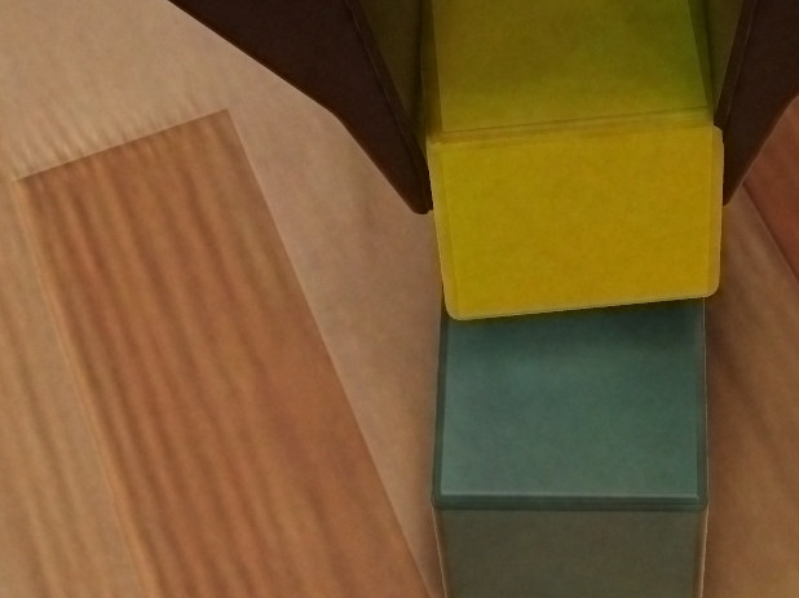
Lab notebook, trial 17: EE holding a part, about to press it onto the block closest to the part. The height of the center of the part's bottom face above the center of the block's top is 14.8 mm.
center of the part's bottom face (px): [570, 204]
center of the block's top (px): [571, 268]
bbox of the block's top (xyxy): [427, 60, 710, 504]
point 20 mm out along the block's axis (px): [567, 164]
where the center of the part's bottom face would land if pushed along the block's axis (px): [573, 280]
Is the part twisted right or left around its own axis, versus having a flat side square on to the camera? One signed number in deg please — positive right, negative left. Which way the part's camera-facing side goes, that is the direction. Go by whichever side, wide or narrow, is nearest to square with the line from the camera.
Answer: +4
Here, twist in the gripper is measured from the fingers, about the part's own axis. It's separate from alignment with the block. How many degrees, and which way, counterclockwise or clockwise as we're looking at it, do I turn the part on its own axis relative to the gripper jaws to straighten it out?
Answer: 5 degrees clockwise
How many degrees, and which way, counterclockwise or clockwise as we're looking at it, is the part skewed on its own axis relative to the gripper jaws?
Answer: 5 degrees counterclockwise
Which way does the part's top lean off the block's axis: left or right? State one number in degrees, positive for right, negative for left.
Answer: 0
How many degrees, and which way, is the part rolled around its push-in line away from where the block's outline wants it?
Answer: 6° counterclockwise.
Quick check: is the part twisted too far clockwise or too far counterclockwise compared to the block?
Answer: counterclockwise
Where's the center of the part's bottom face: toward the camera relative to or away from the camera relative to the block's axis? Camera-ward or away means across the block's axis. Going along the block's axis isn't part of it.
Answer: toward
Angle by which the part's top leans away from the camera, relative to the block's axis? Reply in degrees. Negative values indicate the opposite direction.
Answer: +4
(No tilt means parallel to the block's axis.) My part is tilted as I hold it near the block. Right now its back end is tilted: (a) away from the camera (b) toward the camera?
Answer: a
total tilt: 4°
